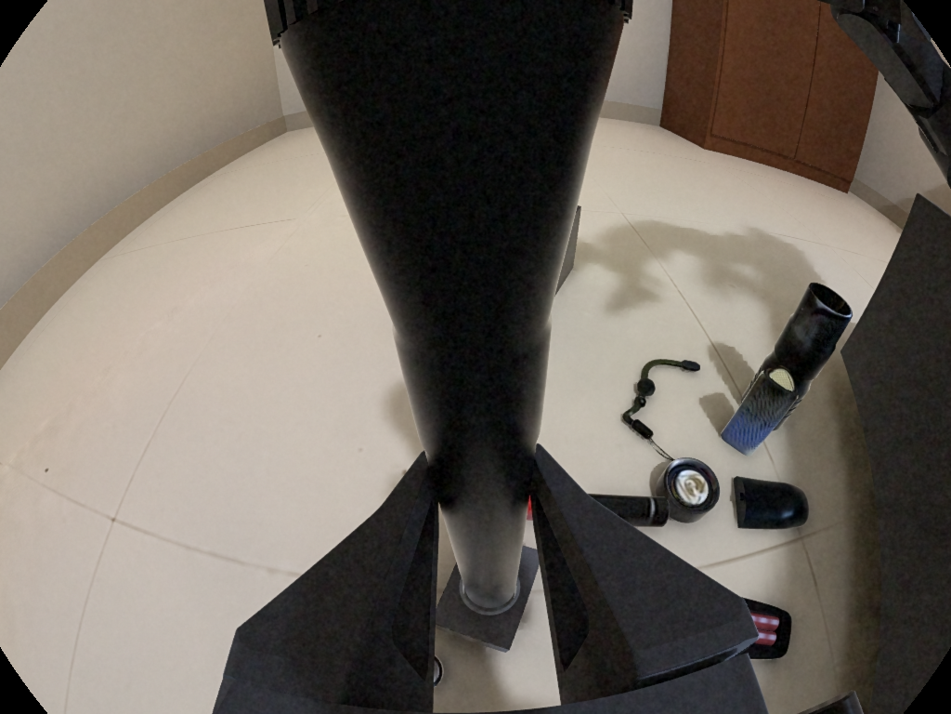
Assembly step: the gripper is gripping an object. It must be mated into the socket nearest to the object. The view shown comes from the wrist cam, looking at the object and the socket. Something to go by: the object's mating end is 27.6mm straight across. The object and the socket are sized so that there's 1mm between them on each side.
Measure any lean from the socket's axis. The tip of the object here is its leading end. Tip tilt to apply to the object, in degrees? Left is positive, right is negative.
+2°

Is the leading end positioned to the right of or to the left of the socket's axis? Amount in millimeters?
0.2 mm right

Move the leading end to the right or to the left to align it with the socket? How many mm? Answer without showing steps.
0.2 mm left

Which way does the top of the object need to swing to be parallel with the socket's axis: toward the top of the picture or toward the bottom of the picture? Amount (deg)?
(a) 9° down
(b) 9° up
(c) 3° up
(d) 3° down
d

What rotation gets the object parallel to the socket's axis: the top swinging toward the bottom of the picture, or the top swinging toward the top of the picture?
Down

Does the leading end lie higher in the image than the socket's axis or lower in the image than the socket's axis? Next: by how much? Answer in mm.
0.3 mm higher

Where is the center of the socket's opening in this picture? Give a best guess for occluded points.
(489, 586)

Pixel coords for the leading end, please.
(490, 584)

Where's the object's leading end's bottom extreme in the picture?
(490, 608)

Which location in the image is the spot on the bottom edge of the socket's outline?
(490, 611)

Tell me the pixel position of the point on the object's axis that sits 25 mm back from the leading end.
(489, 571)

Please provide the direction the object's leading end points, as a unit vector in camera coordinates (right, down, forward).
[0.05, 0.75, 0.66]

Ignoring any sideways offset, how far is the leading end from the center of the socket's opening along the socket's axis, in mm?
Unclear when looking along the axis: about 0 to 20 mm. A look from the side would settle it.

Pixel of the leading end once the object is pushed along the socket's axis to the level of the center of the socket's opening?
(490, 586)

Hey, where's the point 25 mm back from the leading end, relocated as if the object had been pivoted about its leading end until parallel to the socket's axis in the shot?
(491, 573)

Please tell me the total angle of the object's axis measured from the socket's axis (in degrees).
3
